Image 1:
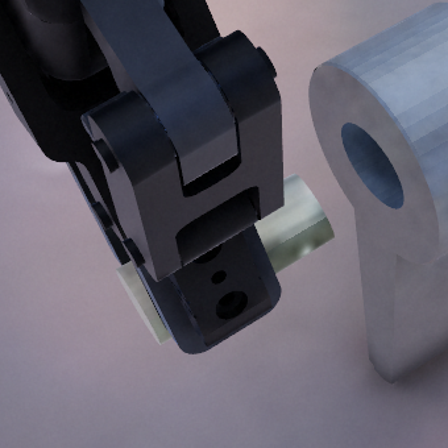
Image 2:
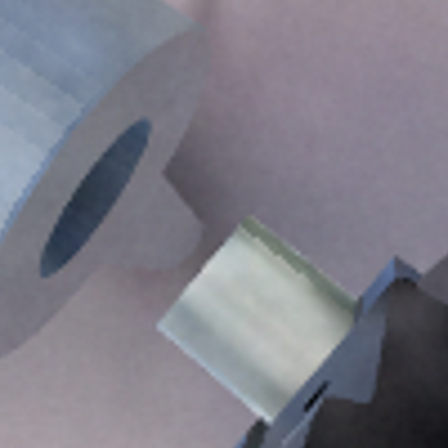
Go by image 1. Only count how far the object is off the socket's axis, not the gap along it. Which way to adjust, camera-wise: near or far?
Near.
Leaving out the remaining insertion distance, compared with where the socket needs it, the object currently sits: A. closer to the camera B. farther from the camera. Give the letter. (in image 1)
B
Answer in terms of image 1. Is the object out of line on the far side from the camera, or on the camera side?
On the far side from the camera, 1.4 mm.
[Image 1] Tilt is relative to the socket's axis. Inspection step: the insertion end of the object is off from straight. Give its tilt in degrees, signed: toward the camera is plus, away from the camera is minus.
10°
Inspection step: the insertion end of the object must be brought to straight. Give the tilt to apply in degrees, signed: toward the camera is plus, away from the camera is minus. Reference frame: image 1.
-10°
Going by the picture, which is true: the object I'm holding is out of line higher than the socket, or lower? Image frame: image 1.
lower
